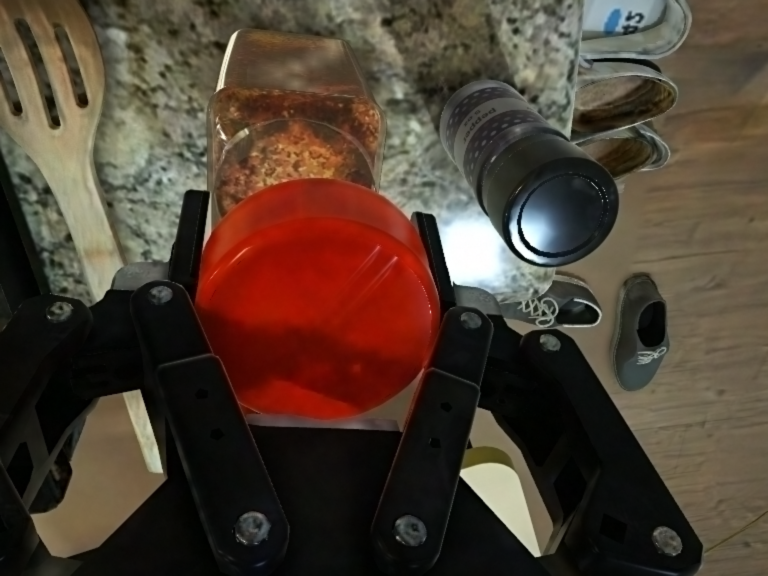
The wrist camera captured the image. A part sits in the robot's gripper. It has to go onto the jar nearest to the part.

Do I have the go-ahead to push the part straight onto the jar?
Not yet. Shift the part 4 mm to the left. Then slide it straight on.
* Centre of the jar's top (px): (297, 228)
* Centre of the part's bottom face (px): (315, 282)
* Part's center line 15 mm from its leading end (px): (318, 316)
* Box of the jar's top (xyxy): [207, 144, 383, 302]
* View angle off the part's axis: 32°
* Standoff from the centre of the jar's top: 32 mm
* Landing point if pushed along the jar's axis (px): (311, 228)
